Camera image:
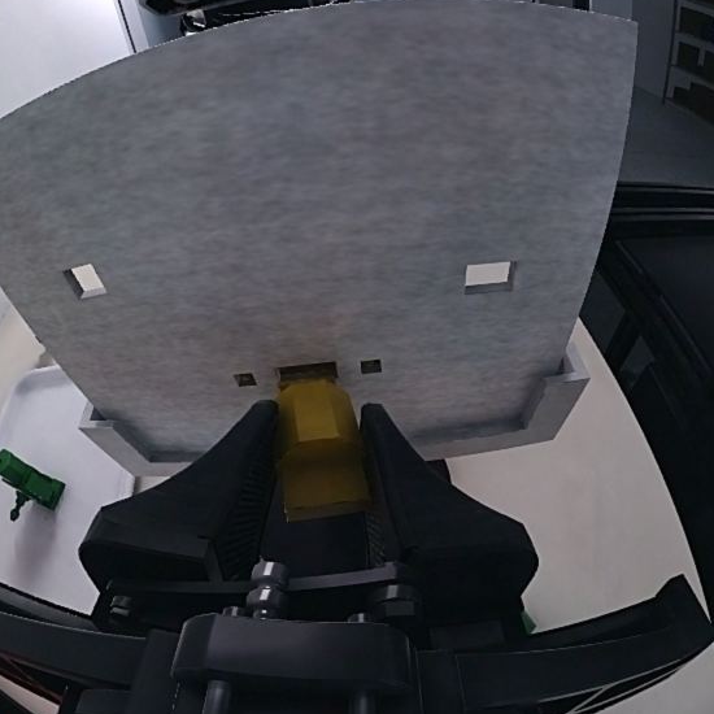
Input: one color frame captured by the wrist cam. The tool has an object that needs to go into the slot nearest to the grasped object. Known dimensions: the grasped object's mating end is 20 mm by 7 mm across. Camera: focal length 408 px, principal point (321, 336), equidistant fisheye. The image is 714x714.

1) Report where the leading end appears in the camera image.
(306, 384)

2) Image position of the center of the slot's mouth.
(306, 373)

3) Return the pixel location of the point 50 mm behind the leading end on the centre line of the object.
(327, 502)

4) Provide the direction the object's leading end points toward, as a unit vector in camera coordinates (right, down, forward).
[-0.14, -0.53, 0.84]

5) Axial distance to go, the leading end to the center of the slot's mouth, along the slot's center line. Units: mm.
5 mm

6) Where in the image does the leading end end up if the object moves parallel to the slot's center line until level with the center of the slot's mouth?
(306, 374)

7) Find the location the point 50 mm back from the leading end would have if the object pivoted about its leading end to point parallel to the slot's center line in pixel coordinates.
(304, 522)

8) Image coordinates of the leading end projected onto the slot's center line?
(306, 384)

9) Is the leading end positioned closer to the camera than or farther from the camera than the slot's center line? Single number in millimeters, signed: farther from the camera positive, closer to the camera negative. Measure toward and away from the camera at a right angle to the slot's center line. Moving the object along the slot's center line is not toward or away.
0

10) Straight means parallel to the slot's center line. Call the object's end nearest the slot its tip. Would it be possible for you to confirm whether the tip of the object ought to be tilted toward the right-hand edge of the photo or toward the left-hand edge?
It ought to be tilted toward the right-hand edge.

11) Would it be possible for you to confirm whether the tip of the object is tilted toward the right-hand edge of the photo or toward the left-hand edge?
It is tilted toward the left-hand edge.

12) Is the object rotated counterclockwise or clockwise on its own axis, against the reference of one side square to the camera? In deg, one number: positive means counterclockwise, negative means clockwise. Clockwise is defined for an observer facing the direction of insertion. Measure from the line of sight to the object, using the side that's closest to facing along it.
-3.5

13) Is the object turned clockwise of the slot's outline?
Yes.

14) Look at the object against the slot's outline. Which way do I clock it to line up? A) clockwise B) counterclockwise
B

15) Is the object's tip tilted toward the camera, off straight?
No.

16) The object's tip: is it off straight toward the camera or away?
Away, by 13.6°.

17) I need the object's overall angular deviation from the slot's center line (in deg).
15.2°
